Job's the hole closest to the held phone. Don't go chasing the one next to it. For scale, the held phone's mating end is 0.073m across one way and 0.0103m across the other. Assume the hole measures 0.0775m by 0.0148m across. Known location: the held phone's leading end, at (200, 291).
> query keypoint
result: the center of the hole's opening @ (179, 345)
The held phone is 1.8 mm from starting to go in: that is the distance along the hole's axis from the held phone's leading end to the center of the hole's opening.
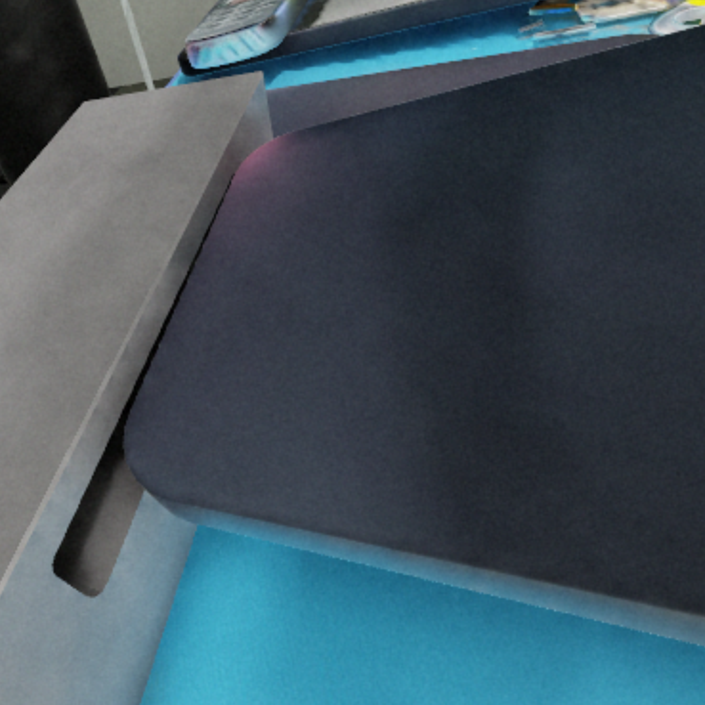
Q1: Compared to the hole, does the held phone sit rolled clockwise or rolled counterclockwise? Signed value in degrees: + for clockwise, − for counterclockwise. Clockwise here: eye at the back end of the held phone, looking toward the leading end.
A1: -1.4

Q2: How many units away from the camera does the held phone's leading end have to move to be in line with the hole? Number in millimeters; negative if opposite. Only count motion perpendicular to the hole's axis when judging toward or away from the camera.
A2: -2

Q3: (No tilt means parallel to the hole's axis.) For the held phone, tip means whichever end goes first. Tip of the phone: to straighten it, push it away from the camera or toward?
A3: Toward

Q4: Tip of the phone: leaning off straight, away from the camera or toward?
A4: Away
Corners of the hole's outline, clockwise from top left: (235, 170), (248, 229), (98, 604), (47, 570)
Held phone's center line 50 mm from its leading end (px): (602, 261)
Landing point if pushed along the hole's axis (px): (190, 291)
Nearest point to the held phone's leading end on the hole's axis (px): (189, 346)
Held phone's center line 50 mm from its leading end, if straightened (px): (588, 309)
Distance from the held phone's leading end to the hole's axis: 10 mm
